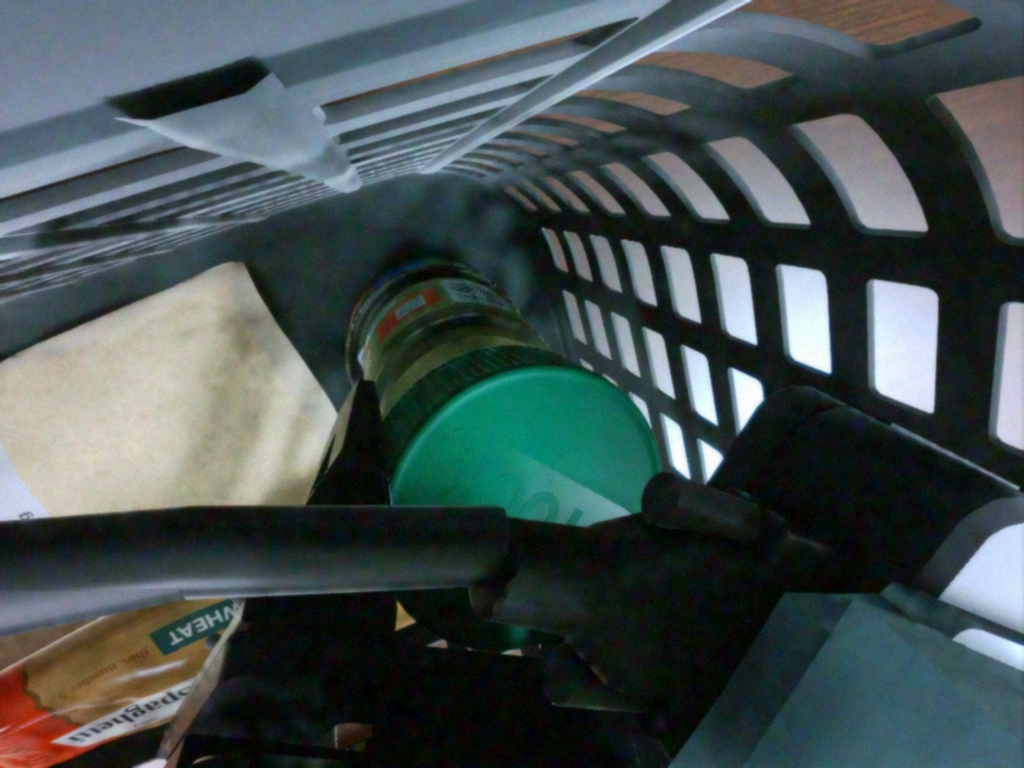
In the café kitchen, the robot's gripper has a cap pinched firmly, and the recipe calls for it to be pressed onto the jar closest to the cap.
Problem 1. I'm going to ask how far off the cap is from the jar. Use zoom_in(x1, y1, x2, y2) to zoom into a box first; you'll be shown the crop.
zoom_in(300, 210, 760, 670)
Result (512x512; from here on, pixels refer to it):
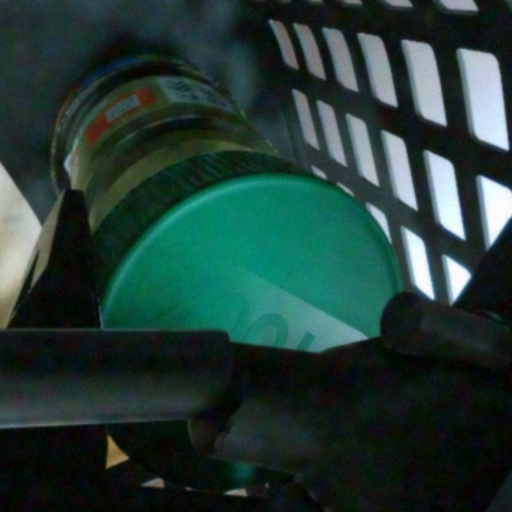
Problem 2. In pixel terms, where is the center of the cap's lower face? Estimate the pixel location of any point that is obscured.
(226,301)
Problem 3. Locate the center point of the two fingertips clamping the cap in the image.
(199,258)
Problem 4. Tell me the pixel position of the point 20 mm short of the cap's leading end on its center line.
(260,339)
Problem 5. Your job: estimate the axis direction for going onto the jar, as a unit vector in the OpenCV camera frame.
[-0.24, -0.37, 0.90]
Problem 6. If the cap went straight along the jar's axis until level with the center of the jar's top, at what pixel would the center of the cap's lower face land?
(194,228)
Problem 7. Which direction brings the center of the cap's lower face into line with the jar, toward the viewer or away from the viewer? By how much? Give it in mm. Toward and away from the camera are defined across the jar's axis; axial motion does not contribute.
away, 5 mm
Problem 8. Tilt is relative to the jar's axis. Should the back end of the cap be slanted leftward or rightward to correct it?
It should be slanted leftward.
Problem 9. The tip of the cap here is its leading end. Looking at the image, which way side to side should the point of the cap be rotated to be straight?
Right
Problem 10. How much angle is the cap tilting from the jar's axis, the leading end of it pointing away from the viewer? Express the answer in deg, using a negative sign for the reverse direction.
5.8
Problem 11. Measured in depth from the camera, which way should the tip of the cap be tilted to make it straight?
Toward the camera
